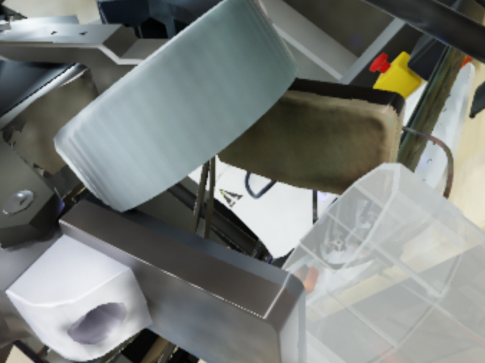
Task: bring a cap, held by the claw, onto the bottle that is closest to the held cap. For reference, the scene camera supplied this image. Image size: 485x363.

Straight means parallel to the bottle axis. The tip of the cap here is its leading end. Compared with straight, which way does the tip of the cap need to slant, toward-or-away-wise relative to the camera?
Toward the camera
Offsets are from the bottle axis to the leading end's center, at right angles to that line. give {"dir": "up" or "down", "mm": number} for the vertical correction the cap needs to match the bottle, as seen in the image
{"dir": "down", "mm": 0.7}
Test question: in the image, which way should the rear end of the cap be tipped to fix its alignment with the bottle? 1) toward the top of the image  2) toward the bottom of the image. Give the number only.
2
